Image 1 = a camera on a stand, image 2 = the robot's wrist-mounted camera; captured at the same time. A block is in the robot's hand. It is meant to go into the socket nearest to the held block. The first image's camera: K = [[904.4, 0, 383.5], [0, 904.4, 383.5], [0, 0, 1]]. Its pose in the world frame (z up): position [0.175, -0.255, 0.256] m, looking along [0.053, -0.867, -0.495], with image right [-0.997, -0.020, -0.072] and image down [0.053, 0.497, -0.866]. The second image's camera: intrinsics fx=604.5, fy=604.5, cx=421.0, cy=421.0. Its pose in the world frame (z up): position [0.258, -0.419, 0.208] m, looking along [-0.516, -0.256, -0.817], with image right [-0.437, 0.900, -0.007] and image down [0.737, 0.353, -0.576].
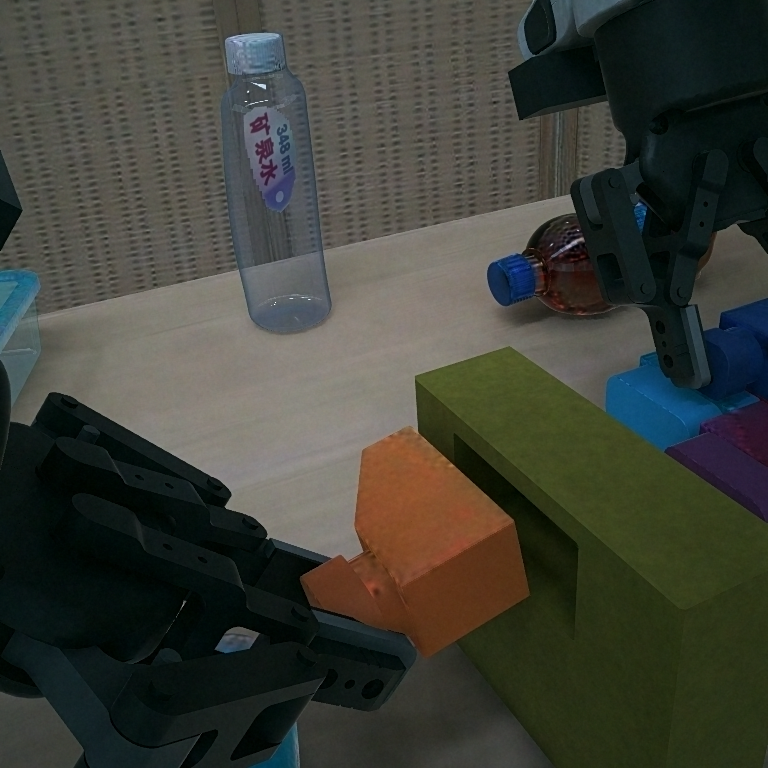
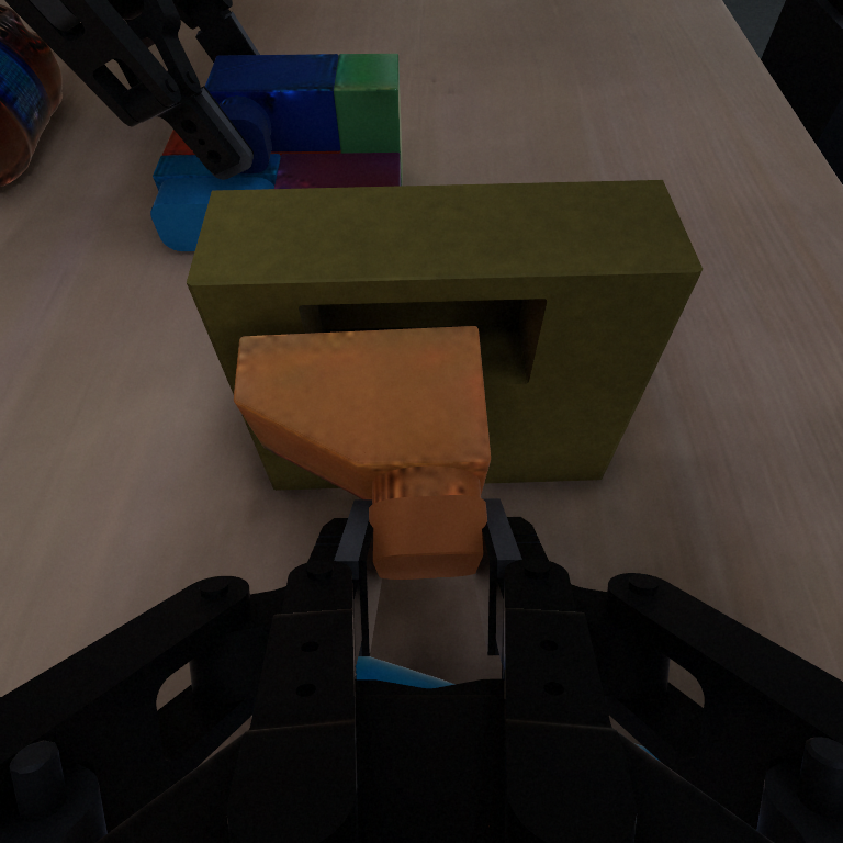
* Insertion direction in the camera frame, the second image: [-0.03, -0.82, 0.58]
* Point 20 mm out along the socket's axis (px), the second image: (425, 404)

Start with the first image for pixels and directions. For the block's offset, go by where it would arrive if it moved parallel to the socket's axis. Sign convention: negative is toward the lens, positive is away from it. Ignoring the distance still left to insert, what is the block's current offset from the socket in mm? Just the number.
11.5
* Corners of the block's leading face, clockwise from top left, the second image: (238, 334), (478, 324), (470, 383), (267, 392)

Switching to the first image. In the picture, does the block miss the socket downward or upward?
It misses upward in the picture.

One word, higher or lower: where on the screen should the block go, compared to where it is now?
lower
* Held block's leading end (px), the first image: (467, 505)
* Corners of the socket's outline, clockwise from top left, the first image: (453, 431), (578, 544), (574, 641), (456, 519)
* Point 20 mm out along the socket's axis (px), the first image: (452, 553)
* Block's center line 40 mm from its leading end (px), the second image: (366, 499)

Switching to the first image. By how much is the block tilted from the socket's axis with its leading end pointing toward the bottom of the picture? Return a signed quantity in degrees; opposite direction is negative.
-8.1

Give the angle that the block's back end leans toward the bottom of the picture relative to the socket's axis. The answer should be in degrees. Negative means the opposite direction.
8.1

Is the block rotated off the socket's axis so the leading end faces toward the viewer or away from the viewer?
Toward

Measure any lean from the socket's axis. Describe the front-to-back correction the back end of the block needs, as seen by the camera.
Leaning toward the camera
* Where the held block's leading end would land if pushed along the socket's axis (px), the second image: (364, 347)
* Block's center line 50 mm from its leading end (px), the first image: (328, 584)
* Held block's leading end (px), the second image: (364, 361)
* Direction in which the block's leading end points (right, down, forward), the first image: [0.86, -0.44, 0.27]
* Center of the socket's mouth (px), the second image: (423, 348)
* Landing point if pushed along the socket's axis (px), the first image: (480, 500)
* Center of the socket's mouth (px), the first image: (510, 530)
